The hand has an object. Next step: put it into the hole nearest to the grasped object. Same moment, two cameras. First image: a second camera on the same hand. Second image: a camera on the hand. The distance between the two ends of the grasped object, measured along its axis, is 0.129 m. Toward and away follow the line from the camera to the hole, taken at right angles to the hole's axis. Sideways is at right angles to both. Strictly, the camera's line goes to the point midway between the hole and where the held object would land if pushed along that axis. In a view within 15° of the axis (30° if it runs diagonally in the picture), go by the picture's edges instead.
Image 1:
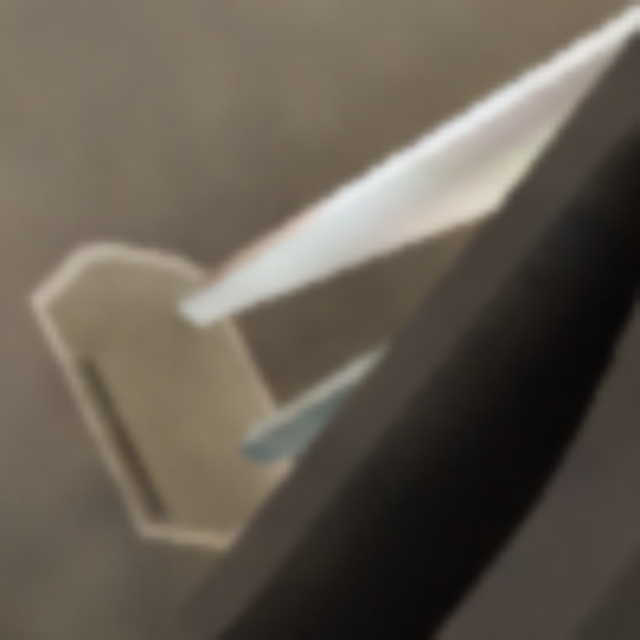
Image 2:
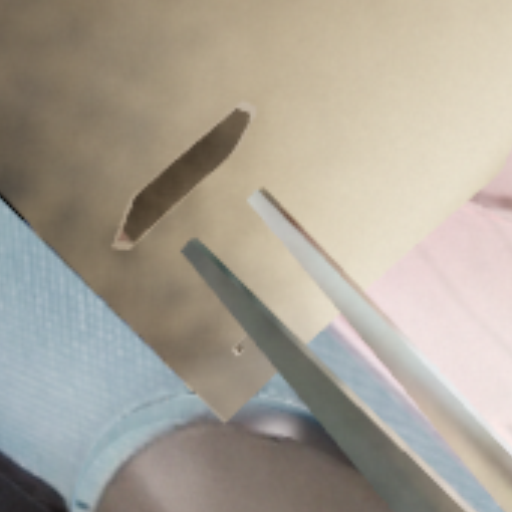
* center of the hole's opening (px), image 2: (183, 176)
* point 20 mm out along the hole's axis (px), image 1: (343, 301)
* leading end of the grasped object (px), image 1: (223, 377)
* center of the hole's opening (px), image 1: (175, 402)
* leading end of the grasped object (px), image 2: (220, 217)
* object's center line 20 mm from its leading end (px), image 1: (389, 294)

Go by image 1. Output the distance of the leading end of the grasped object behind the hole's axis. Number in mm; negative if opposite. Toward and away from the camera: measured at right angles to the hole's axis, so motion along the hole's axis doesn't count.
0.3

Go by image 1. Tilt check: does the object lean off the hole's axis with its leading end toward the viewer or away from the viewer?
away

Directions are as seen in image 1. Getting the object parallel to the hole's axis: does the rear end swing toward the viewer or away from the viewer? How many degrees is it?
away, 3 degrees
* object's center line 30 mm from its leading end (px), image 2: (448, 464)
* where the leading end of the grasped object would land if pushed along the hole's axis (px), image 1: (182, 402)
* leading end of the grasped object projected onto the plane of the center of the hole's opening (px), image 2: (182, 178)
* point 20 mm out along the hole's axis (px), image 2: (334, 330)
